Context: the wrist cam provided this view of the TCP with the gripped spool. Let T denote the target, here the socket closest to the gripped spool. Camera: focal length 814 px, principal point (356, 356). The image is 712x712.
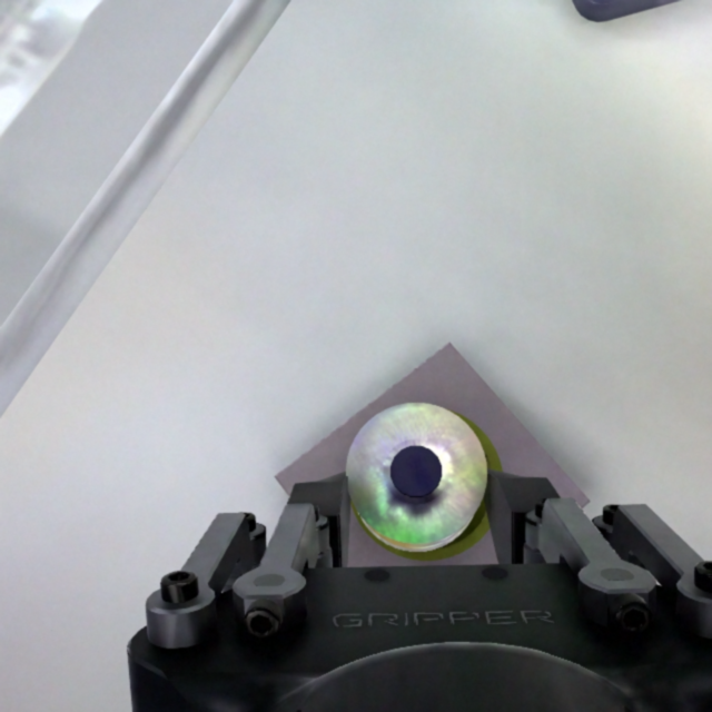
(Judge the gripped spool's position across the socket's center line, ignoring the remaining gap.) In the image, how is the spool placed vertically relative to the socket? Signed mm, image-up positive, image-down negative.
-3.5 mm
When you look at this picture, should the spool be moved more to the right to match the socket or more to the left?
right
